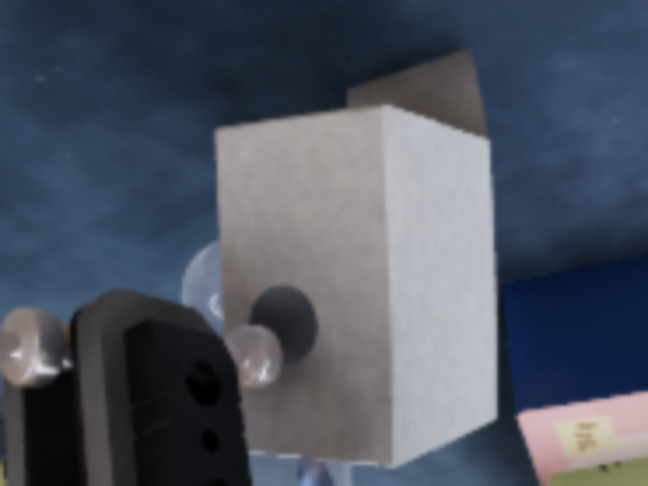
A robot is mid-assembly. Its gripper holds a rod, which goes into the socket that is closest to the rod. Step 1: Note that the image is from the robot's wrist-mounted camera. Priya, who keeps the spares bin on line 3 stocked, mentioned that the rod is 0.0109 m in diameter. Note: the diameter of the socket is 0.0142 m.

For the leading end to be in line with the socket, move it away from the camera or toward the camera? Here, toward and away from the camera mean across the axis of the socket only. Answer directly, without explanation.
toward
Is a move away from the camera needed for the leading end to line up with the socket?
no
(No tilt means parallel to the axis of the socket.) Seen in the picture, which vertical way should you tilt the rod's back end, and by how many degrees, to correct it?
Down, 8°
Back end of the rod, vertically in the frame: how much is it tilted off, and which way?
8°, up
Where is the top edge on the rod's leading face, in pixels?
(258, 326)
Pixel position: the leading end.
(259, 357)
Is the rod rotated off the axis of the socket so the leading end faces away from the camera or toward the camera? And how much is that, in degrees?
toward, 6 deg
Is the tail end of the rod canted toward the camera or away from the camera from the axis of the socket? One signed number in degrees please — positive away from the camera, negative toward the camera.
6
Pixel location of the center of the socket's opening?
(282, 325)
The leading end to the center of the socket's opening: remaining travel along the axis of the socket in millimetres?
2.6 mm
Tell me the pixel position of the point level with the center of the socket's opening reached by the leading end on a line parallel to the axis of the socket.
(268, 356)
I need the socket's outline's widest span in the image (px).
80 px
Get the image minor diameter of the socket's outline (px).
68 px
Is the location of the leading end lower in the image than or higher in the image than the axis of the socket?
lower
